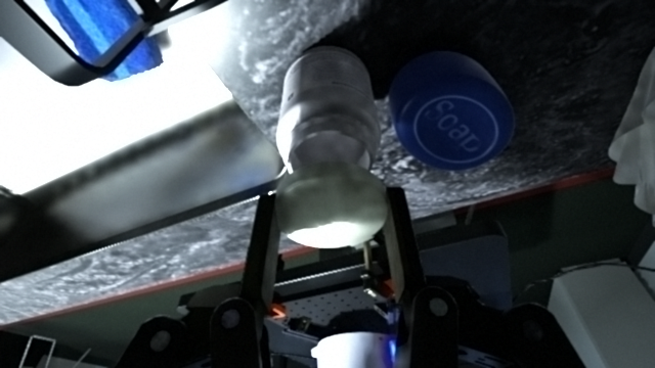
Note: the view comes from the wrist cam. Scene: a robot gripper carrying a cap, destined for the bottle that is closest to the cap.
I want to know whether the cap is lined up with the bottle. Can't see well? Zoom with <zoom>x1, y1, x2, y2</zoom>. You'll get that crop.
<zoom>260, 120, 410, 270</zoom>
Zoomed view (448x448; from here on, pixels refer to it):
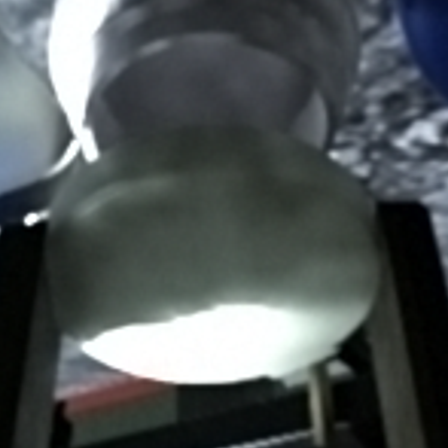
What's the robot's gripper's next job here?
Tilt the cap's rear end 2° further from the camera, pivoting on its leading end. Shift the cap 2 mm nearer to the camera. Then guide it straight on.
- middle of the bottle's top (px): (209, 134)
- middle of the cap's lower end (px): (210, 244)
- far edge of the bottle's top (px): (211, 218)
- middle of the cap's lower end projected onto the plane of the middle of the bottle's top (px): (207, 142)
